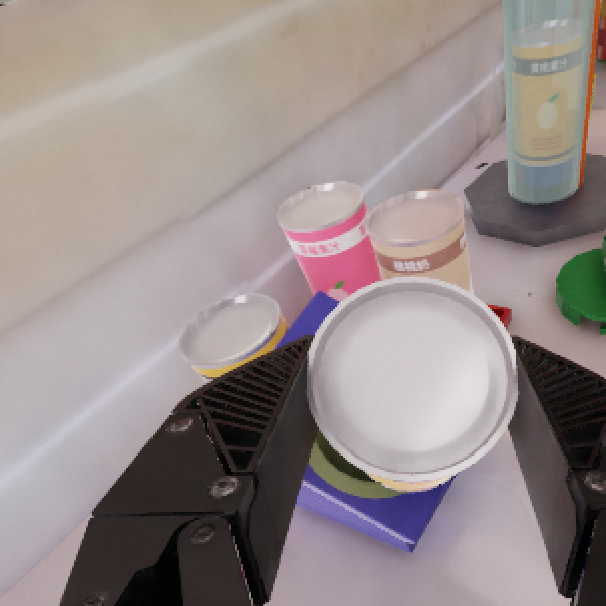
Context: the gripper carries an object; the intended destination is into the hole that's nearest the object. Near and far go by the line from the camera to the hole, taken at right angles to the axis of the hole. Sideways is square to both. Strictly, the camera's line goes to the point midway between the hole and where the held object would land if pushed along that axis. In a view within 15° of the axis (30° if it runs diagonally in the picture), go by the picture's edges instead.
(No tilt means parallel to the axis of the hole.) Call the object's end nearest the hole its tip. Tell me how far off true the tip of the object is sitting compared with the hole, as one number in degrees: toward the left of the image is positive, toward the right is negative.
-7°
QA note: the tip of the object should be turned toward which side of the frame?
Left
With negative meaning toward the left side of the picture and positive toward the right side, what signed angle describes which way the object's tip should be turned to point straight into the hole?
-7°
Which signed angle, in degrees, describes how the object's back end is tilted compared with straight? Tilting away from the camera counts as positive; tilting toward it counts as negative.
-7°
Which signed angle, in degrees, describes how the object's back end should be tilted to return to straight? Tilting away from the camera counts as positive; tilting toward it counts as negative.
+7°
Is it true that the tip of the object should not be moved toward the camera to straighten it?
No
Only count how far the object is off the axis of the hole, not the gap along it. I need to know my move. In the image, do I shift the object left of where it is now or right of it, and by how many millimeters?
Left of it, 17.8 mm
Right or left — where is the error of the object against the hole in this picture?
Right
